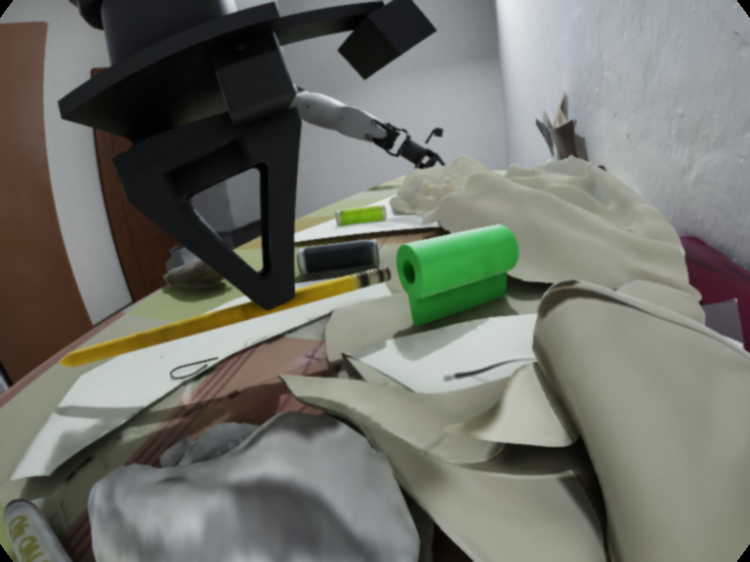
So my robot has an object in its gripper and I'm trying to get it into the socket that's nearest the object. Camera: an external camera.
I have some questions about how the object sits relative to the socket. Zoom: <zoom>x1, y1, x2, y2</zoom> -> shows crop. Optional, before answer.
<zoom>340, 230, 450, 340</zoom>
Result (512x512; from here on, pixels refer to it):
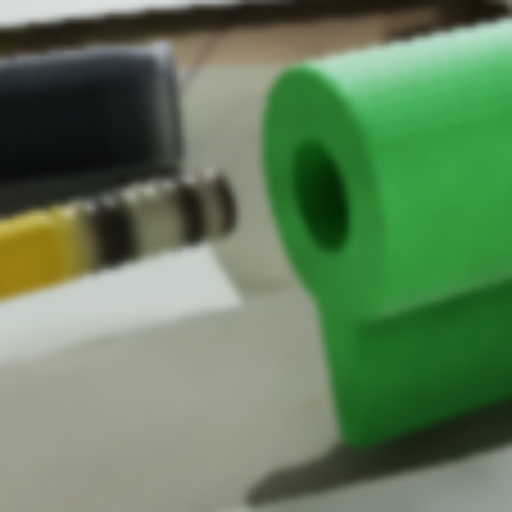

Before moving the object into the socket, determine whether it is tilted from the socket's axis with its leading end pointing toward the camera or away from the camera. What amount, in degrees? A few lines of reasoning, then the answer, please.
Leading end at (222, 201)
20 mm back along its center line: (45, 249)
If it were straight, that would be at (45, 246)
The difference has a component of 0.4 px away from the camera
At about 2.4 px/mm, that's 0.4 / 2.4 = 0.2 mm
Its tail end leans asin(0.2 / 20) = 1° that way, so its leading end points toward the camera
So: toward, 1 degree

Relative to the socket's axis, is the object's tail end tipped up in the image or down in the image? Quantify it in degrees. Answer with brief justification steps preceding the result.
Leading end at (222, 201)
20 mm back along its center line: (45, 249)
If it were straight, that would be at (45, 246)
The difference has a component of 3.1 px down in the image
At about 9.86 px/mm, that's 3.1 / 9.86 = 0.3 mm
Its tail end leans asin(0.3 / 20) = 1° that way, so its leading end points up in the image
So: down, 1 degree

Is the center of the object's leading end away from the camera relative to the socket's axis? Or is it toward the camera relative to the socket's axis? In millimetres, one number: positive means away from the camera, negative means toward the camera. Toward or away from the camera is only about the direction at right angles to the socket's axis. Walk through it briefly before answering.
Leading end at (222, 201), socket at (320, 196)
Gap along the axis ≈ 9.1 mm
Pushed straight in, it lands at (298, 181)
Its miss has a component of 17.5 px away from the camera
Scale that way ≈ 3.9 px/mm
Offset = 17.5 / 3.9 = 4.5 mm
So: 4.5

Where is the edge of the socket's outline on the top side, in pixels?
(305, 138)

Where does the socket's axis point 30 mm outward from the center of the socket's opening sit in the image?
(53, 265)

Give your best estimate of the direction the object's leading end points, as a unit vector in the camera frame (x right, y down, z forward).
[0.92, -0.25, 0.31]

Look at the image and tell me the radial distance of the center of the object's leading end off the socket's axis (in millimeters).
4.9 mm
